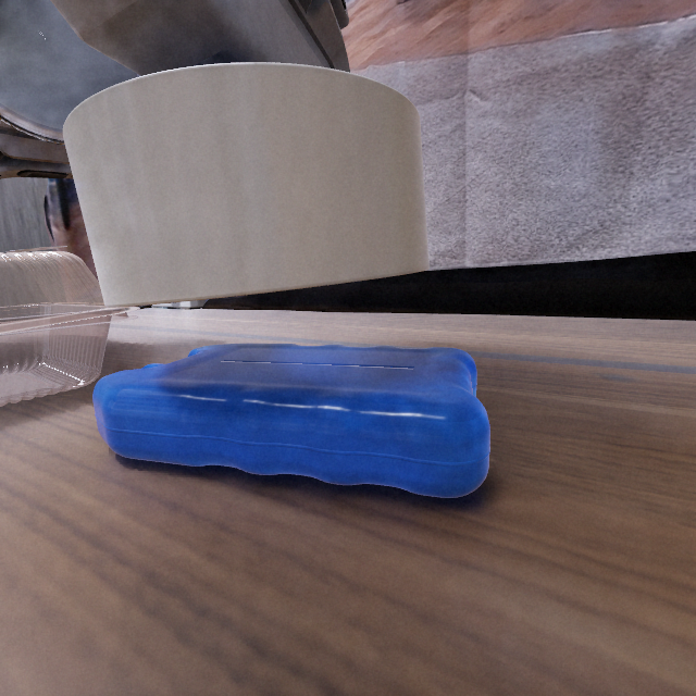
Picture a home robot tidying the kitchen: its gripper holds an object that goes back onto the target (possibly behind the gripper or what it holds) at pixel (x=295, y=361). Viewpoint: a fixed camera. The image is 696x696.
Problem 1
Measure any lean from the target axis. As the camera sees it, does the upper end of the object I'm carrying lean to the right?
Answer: No
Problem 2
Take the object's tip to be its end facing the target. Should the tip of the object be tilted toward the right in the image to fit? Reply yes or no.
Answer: no
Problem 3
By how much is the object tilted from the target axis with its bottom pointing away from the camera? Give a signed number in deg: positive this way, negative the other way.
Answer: 0.2
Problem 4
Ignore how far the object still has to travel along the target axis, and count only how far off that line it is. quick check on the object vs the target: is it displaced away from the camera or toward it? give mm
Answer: away from the camera, 8.4 mm
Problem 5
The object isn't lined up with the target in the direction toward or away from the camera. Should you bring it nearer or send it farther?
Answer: Nearer
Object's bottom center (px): [278, 285]
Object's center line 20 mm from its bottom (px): [270, 232]
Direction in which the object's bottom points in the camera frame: [0.11, 0.97, 0.21]
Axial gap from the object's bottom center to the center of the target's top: 29.2 mm
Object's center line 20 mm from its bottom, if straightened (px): [274, 232]
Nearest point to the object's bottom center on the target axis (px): [290, 285]
